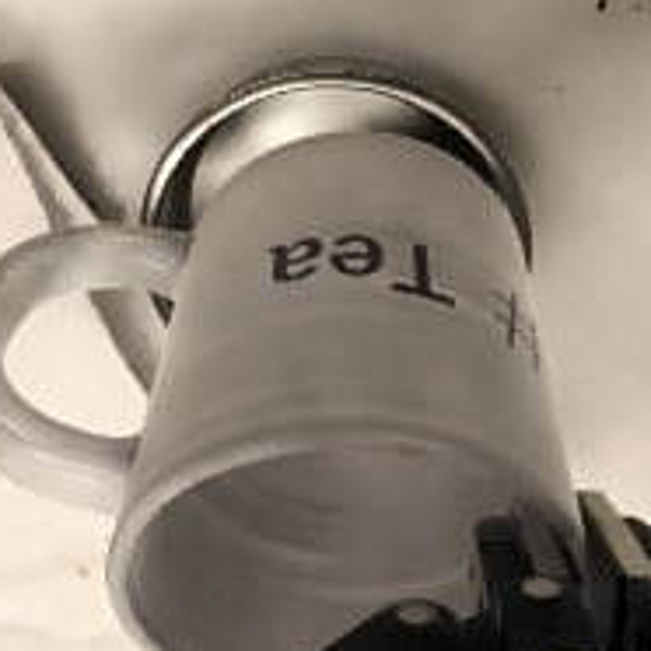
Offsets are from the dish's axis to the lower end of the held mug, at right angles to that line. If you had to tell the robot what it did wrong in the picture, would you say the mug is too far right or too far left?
I'd say it's too far right.
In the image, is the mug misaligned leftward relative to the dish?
No
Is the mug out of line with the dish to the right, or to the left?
right
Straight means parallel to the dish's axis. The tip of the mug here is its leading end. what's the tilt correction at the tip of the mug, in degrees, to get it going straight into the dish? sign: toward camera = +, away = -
-4°
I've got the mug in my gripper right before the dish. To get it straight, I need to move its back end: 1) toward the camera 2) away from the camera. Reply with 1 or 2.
1
